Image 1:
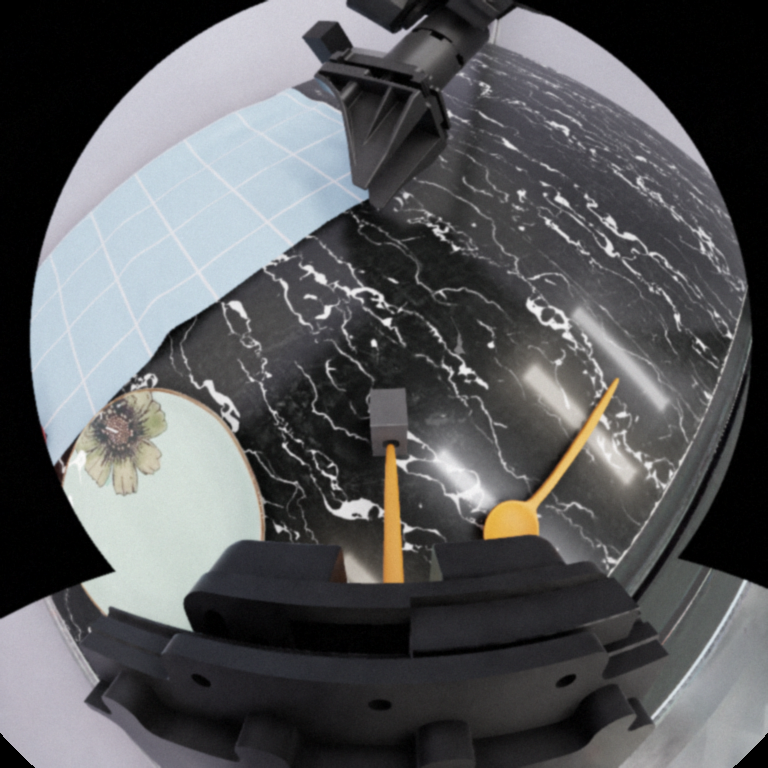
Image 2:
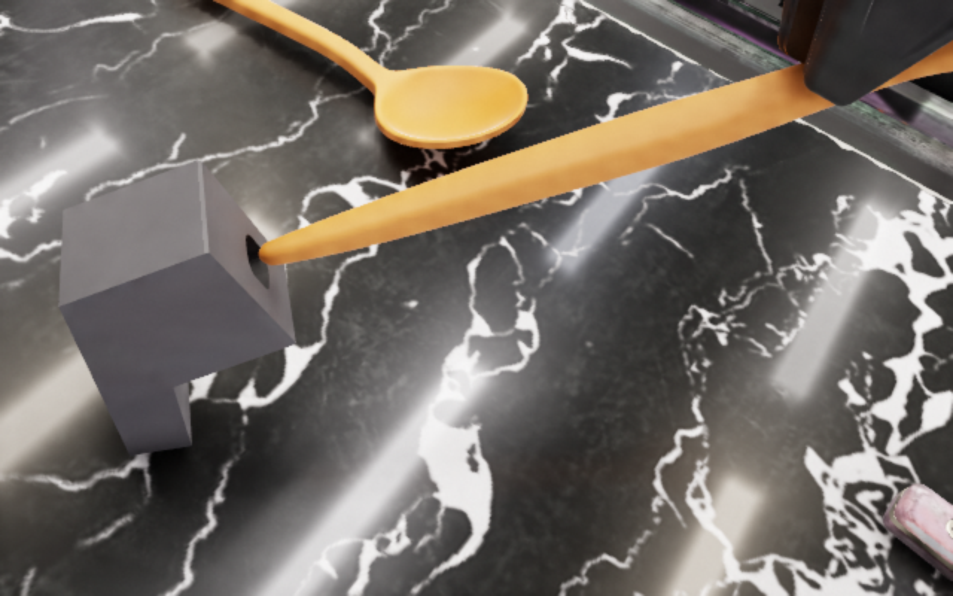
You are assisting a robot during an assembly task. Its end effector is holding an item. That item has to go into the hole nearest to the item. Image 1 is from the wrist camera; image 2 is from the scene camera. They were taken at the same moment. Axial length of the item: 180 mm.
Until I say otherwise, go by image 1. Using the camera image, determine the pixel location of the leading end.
(390, 444)
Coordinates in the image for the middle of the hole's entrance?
(390, 444)
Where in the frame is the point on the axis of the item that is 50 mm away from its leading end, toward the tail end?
(392, 532)
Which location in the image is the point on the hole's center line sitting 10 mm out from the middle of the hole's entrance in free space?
(391, 459)
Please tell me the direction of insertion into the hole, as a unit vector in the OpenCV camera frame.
[-0.02, -0.75, 0.66]
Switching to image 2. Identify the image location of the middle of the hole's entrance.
(258, 262)
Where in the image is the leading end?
(259, 257)
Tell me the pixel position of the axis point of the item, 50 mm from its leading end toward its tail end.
(531, 173)
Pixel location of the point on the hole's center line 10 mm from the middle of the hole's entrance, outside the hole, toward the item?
(310, 243)
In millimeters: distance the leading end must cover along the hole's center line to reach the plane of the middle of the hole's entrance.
0.9 mm
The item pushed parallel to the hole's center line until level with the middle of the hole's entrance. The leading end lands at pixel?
(254, 258)
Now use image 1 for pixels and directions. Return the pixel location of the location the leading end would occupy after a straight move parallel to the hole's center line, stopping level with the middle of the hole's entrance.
(390, 442)
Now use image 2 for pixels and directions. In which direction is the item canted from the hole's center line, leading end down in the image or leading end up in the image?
up
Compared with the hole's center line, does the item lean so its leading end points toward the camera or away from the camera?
toward
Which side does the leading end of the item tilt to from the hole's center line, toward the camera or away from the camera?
toward
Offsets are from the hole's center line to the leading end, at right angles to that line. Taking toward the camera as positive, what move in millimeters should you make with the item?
-1.3 mm
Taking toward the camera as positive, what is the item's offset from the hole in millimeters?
1.3 mm
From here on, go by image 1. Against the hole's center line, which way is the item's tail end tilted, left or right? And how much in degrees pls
left, 1 degree
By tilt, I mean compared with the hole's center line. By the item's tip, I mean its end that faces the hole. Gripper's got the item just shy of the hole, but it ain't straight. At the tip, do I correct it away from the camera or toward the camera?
Away
